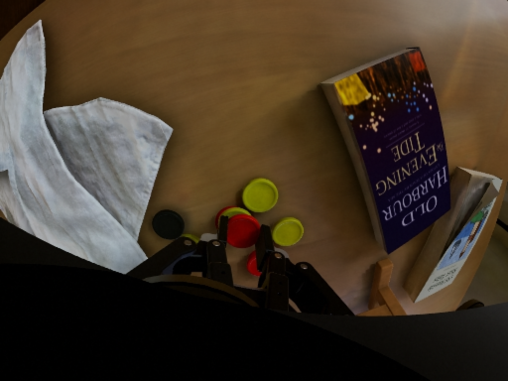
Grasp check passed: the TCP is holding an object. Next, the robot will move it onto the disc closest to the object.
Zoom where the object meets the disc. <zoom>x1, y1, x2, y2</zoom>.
<zoom>180, 170, 280, 270</zoom>
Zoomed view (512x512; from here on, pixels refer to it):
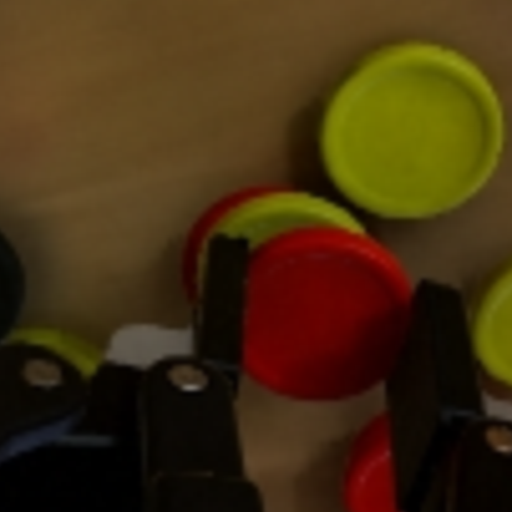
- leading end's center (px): (318, 307)
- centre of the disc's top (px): (287, 285)
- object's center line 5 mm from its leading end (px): (319, 323)
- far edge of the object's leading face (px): (322, 385)
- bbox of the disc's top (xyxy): [196, 208, 378, 358]
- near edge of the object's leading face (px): (314, 223)
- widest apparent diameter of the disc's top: 182 px
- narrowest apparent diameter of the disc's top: 150 px
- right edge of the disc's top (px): (378, 280)
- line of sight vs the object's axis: 31.1°
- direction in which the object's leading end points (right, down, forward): [-0.06, -0.37, 0.93]
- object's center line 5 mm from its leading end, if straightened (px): (320, 325)
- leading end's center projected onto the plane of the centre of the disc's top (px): (316, 275)
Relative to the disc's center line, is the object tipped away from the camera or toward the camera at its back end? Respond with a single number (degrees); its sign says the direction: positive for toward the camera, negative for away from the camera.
+3.4
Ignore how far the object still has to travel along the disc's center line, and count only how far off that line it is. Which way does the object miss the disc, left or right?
right
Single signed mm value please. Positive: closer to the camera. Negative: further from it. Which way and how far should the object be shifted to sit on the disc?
-2
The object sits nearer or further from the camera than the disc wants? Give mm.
Nearer, 2 mm.
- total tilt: 3.7°
